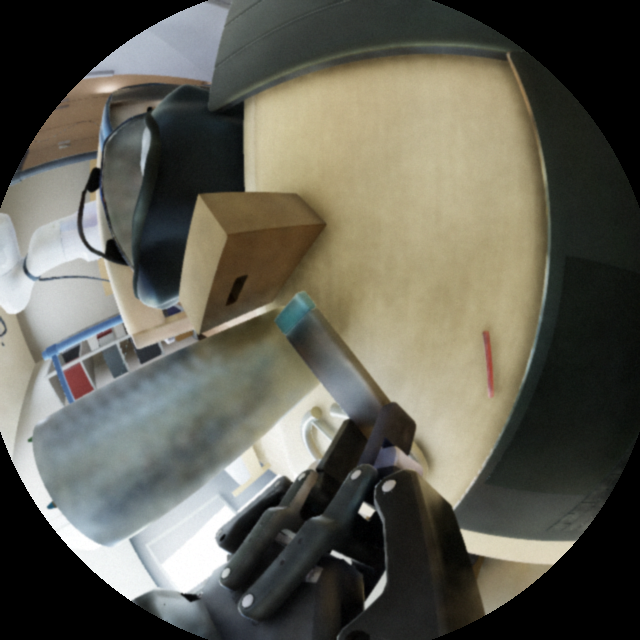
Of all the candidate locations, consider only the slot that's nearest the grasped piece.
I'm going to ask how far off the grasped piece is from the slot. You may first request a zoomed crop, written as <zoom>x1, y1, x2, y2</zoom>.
<zoom>170, 170, 430, 430</zoom>
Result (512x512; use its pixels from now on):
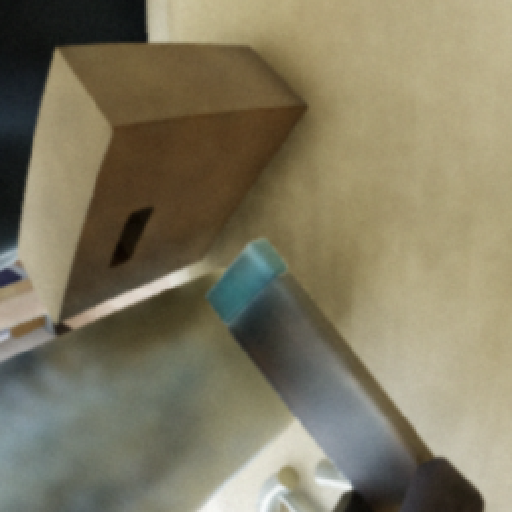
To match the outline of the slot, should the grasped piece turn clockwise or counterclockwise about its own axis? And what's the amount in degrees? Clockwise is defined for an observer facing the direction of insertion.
5.7° counterclockwise
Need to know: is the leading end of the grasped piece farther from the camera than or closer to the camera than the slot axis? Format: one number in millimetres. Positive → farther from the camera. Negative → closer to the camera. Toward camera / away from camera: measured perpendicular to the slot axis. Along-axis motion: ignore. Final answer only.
-7.2
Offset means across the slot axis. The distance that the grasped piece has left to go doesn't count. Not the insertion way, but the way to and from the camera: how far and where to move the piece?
7.2 mm farther from the camera
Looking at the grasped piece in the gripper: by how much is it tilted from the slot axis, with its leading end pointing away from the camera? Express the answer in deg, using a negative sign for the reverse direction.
-0.8
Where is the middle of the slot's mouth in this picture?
(129, 238)
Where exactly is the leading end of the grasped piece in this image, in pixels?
(232, 267)
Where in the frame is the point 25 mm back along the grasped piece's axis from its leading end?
(289, 342)
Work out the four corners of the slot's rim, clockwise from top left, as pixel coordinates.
(130, 212), (155, 205), (129, 260), (107, 269)
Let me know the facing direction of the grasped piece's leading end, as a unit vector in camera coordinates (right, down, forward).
[-0.61, -0.78, 0.11]
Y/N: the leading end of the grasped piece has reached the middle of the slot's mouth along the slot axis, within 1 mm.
No
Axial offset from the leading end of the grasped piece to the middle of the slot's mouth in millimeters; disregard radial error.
27.8 mm
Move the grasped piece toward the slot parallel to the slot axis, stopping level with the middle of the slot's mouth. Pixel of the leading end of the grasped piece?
(175, 192)
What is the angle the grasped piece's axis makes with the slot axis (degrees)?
0.9
